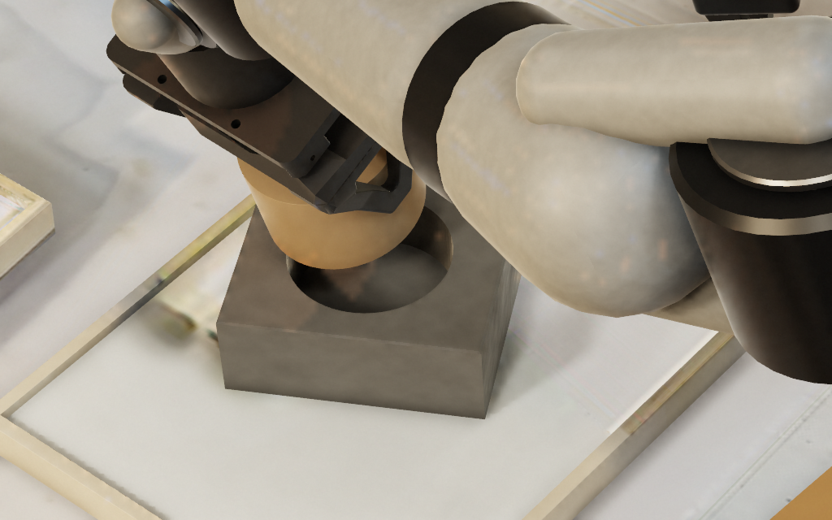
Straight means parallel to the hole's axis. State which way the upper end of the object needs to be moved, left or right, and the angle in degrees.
Right, 11 degrees
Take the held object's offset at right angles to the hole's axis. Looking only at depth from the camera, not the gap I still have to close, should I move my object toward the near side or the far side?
Toward the near side.
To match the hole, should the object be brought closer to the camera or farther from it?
Closer
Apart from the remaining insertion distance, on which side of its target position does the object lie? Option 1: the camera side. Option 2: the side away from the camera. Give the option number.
2
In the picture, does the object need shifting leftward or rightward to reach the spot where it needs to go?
It needs shifting rightward.
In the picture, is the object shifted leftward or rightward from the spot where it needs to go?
It's shifted leftward.
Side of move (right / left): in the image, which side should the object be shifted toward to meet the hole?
Right
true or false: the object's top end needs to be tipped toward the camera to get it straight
false
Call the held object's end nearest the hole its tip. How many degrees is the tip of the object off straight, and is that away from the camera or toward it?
9°, away from the camera
